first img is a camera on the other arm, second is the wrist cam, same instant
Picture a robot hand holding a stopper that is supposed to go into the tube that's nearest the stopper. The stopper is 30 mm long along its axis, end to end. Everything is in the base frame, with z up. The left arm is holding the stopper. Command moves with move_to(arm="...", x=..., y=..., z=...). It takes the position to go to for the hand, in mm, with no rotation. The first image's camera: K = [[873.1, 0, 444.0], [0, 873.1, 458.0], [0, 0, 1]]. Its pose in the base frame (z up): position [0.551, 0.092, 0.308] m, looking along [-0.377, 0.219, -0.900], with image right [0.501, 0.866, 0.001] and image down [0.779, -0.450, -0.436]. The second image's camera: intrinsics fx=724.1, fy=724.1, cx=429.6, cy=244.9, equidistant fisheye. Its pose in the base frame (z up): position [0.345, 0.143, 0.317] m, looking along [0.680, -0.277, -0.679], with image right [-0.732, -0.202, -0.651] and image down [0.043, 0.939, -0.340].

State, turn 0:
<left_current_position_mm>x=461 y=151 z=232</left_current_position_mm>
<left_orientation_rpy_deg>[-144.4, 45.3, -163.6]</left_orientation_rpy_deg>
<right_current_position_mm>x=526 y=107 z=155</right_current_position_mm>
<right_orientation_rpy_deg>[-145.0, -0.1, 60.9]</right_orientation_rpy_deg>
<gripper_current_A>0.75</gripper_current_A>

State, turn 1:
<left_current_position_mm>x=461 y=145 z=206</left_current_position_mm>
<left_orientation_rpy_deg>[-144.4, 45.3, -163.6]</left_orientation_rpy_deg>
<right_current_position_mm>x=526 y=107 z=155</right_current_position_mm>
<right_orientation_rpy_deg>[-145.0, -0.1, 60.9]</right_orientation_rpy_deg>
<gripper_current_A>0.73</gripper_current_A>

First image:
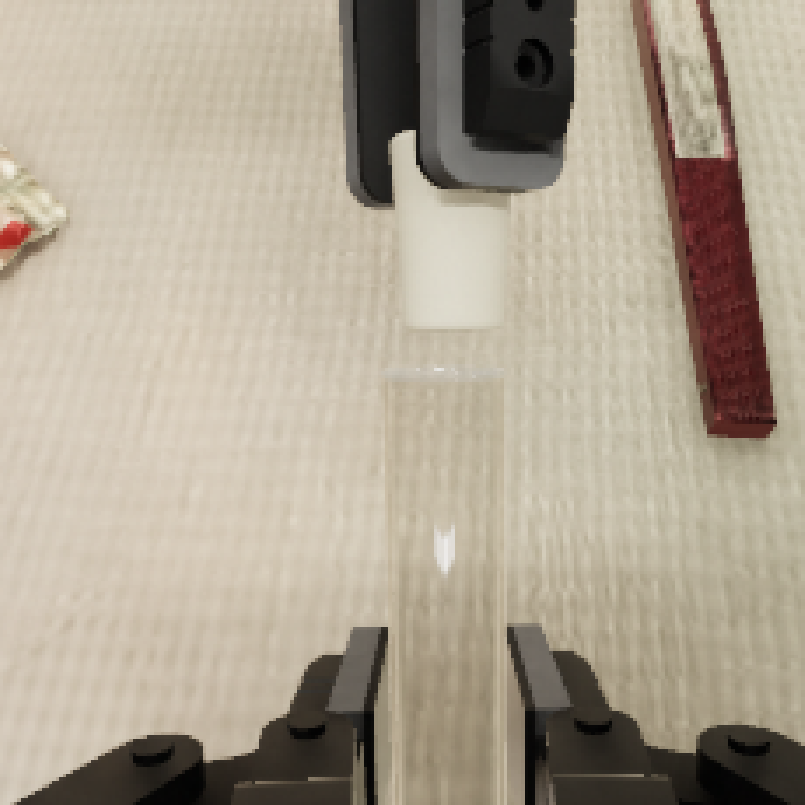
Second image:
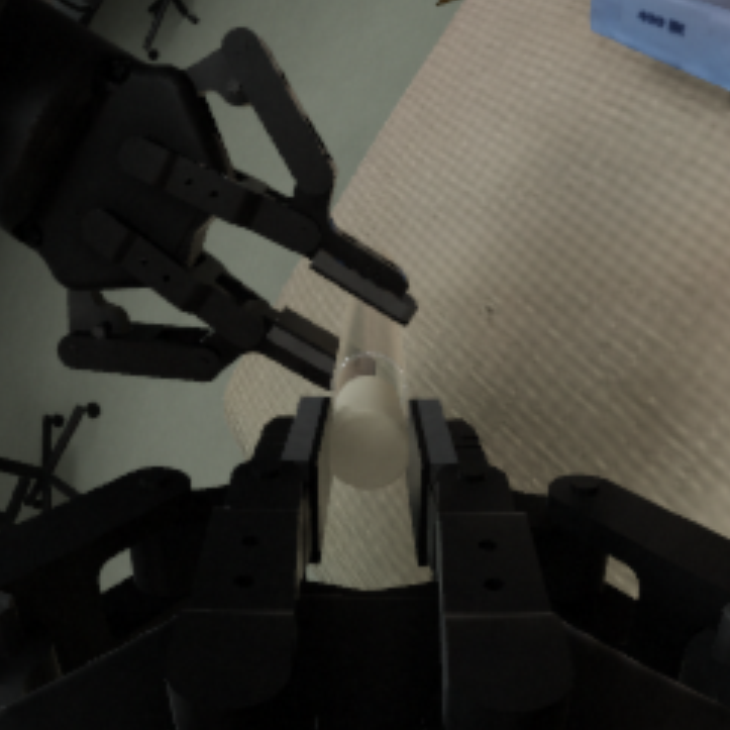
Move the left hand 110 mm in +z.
move_to(arm="left", x=461, y=145, z=316)
